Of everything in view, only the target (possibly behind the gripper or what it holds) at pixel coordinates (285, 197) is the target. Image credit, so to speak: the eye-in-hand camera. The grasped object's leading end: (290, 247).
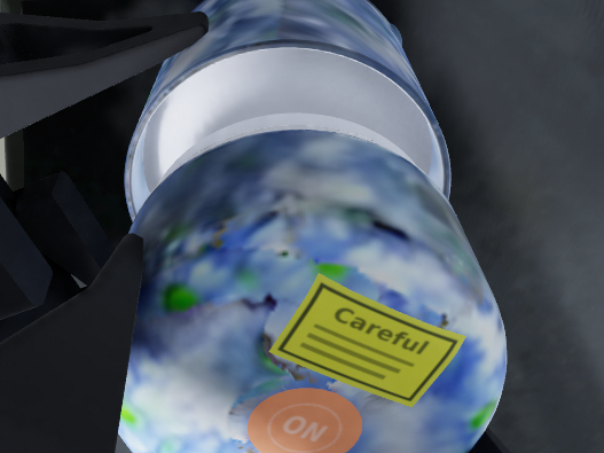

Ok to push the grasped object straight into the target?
Not yet. Shift the grasped object 0.11 cm left and 1.37 cm to the near side. Then push it straight in.
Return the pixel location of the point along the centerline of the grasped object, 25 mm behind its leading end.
(295, 307)
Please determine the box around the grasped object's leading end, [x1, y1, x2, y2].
[142, 112, 440, 354]
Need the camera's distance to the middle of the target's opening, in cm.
18.2 cm
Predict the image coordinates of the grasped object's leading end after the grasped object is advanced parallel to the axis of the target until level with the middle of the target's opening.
(290, 238)
